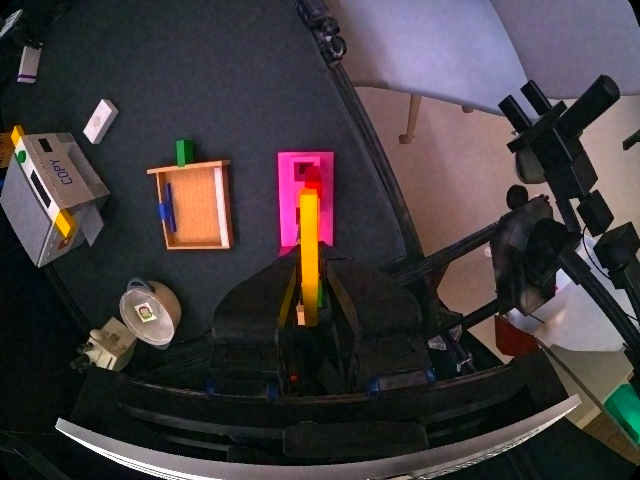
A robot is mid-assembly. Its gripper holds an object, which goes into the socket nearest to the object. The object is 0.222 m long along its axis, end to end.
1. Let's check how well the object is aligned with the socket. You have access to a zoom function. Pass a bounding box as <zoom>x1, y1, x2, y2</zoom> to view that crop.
<zoom>240, 120, 340, 220</zoom>
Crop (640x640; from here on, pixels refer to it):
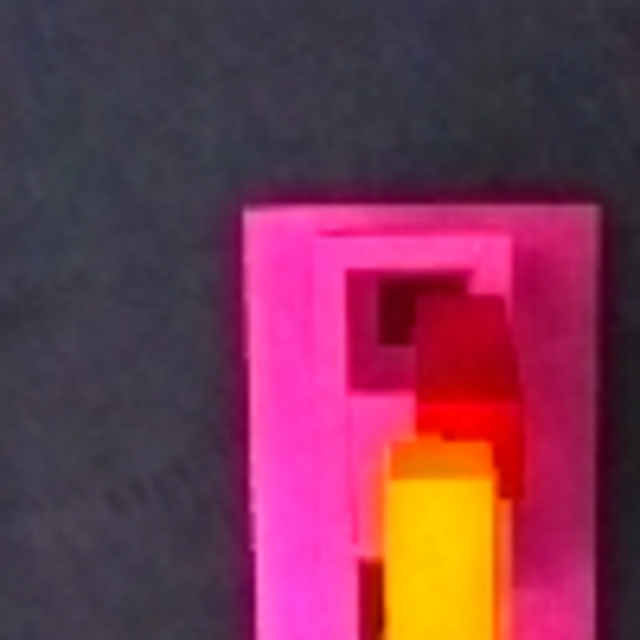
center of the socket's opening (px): [411, 332]
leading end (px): [460, 338]
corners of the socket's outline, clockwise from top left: [347, 270], [475, 268], [476, 394], [349, 395]
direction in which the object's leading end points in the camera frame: [-0.05, -0.49, 0.87]

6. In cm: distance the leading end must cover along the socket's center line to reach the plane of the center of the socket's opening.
Unclear when looking along the axis: about 0.00 to 1.90 cm. A look from the side would help.
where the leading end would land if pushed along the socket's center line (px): [460, 336]
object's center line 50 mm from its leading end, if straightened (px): [460, 366]

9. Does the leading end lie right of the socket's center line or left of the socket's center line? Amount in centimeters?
right, 0.83 cm

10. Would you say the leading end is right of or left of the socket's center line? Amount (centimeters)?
right, 0.83 cm

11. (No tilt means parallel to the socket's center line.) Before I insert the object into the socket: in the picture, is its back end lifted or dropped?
Dropped

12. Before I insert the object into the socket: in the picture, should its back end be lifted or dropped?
Lifted

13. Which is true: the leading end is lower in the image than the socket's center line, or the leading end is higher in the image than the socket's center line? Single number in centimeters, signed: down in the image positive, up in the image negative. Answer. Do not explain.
0.09
